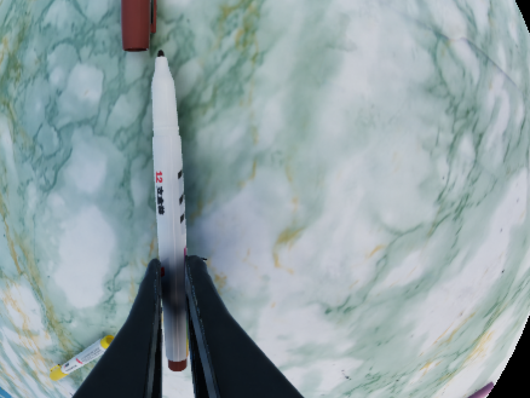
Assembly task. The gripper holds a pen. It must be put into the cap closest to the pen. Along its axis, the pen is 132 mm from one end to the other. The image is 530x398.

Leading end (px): (160, 49)
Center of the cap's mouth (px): (135, 49)
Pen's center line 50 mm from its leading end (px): (169, 185)
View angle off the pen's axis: 68°
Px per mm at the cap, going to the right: 2.6
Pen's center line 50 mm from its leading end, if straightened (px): (161, 178)
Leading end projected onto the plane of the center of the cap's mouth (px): (160, 47)
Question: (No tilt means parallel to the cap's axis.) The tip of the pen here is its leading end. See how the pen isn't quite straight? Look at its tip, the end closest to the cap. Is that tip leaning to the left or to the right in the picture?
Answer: Left
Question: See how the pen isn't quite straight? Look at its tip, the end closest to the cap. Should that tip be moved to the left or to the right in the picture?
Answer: Right
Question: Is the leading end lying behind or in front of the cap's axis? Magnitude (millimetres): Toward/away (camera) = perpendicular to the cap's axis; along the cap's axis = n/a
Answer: Unclear from this view: probably between 12 mm in front and 1 mm behind. I'd look again from closer, or from another side.
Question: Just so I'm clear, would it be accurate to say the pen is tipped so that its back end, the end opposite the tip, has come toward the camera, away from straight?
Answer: Yes
